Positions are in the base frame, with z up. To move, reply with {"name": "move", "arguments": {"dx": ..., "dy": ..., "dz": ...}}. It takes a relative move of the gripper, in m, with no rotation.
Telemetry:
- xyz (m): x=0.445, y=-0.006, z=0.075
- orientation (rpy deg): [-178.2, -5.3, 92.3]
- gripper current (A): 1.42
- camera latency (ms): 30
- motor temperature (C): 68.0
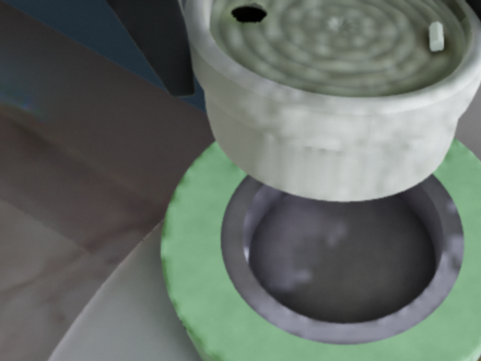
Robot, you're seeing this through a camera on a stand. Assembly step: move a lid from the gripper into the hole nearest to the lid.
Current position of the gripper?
x=0.445, y=-0.006, z=0.075

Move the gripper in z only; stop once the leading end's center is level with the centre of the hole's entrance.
{"name": "move", "arguments": {"dx": 0.000, "dy": 0.000, "dz": -0.042}}

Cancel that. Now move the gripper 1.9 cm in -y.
{"name": "move", "arguments": {"dx": 0.000, "dy": -0.019, "dz": 0.000}}
